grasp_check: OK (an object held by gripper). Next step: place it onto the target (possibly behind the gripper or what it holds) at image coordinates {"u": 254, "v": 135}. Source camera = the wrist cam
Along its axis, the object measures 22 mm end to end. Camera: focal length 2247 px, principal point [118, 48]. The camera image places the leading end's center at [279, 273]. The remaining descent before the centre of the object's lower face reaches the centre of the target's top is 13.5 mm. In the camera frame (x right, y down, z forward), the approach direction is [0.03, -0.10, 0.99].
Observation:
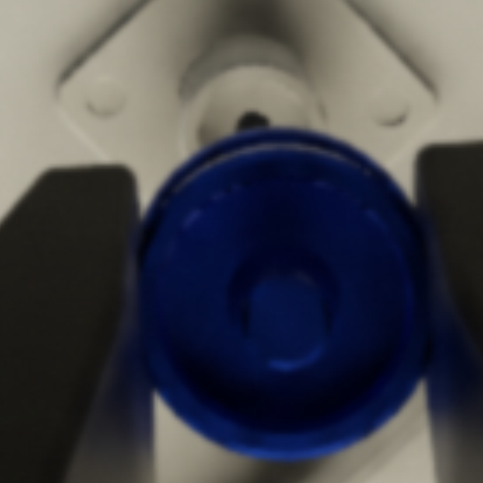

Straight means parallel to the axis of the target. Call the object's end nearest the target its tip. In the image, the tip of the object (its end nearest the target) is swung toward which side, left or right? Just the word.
right
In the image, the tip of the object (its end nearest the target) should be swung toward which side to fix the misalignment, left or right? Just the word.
left
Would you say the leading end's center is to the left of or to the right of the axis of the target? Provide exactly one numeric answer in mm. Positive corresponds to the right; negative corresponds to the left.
0.9
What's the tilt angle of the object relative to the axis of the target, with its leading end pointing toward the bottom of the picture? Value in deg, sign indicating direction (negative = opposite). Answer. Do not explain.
6
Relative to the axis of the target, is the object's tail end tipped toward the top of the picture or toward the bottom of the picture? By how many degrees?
up, 6 degrees
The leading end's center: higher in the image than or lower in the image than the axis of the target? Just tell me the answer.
lower
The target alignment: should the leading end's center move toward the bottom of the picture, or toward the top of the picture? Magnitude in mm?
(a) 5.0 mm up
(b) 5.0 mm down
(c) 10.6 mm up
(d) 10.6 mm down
a
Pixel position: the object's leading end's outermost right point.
[428, 274]
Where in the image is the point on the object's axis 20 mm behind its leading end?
[285, 318]
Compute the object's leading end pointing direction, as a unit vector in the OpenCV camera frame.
[0.06, 0.01, 1.00]
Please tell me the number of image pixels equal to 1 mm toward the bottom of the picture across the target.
18.0
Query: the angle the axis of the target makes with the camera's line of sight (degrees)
8 degrees
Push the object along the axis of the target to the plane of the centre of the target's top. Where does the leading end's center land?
[269, 225]
